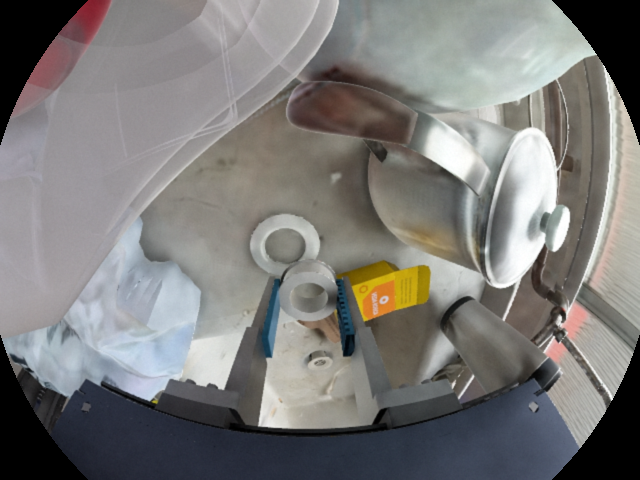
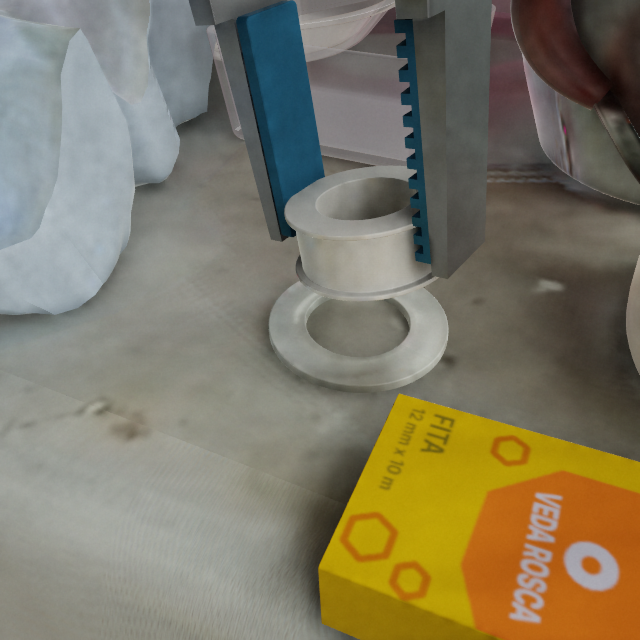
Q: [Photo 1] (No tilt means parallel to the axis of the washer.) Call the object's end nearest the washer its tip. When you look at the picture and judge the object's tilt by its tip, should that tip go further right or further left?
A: The tip should go further left.
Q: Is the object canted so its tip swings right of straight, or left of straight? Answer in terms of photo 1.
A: Right
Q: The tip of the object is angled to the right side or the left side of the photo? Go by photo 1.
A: It is angled to the right side.
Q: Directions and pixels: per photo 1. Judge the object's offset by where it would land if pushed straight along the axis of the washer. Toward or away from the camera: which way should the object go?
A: Toward the camera
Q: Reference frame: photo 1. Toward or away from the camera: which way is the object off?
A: Away from the camera
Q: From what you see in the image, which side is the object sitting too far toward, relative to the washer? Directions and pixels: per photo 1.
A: The right
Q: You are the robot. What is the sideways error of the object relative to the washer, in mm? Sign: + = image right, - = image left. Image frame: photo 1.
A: +10.2 mm
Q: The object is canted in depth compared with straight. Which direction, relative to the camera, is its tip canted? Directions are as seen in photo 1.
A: Away from the camera
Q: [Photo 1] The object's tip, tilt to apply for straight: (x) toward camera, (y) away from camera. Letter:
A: x
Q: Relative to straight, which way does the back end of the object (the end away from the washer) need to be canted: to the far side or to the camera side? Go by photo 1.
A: Far side
